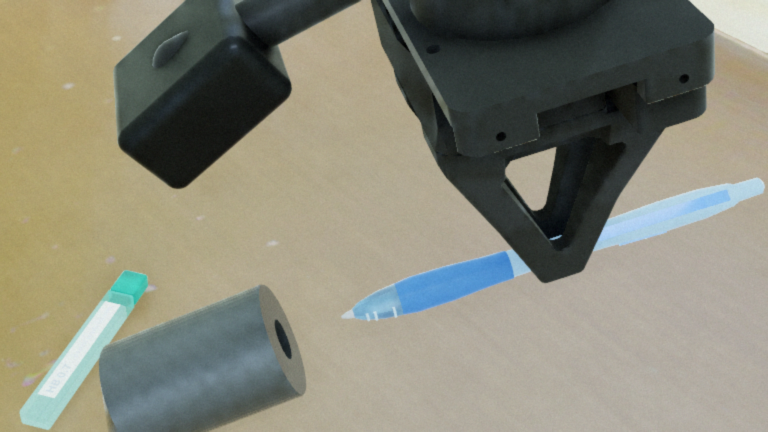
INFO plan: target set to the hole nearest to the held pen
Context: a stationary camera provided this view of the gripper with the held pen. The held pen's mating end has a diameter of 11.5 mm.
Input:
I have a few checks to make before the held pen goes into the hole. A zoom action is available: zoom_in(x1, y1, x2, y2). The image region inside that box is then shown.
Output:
zoom_in(220, 212, 440, 432)
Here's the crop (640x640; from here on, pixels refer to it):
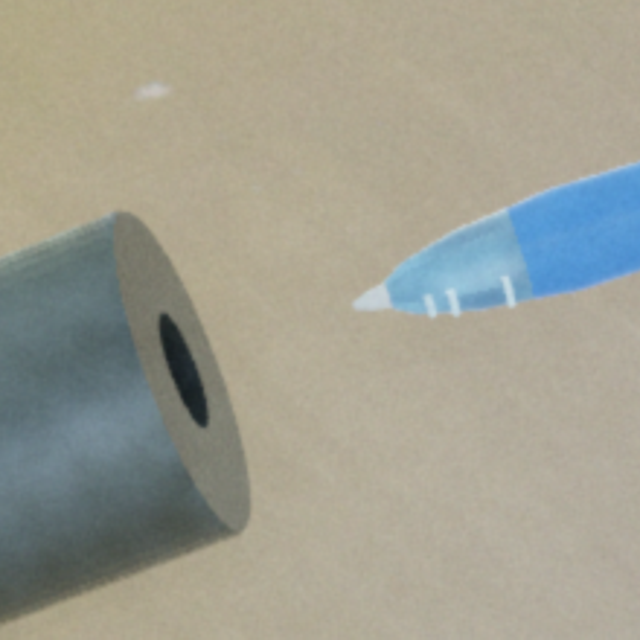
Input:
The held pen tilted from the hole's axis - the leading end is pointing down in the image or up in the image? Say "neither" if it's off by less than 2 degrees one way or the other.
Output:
Up
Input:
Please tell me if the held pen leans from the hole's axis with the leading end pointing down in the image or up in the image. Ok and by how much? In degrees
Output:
3.7 degrees up
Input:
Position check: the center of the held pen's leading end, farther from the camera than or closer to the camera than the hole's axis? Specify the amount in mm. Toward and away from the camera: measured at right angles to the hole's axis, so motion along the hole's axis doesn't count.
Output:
6.4 mm farther
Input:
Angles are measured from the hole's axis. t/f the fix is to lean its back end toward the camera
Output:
true
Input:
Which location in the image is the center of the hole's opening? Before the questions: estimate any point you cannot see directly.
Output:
(183, 370)
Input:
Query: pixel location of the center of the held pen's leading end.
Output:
(353, 306)
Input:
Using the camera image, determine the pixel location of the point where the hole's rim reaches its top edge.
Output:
(161, 311)
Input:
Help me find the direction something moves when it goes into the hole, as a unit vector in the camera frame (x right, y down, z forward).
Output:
[-0.93, 0.37, 0.08]
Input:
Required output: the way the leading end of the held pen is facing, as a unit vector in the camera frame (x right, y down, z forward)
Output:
[-0.95, 0.29, -0.06]
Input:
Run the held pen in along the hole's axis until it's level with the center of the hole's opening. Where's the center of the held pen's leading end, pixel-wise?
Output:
(196, 367)
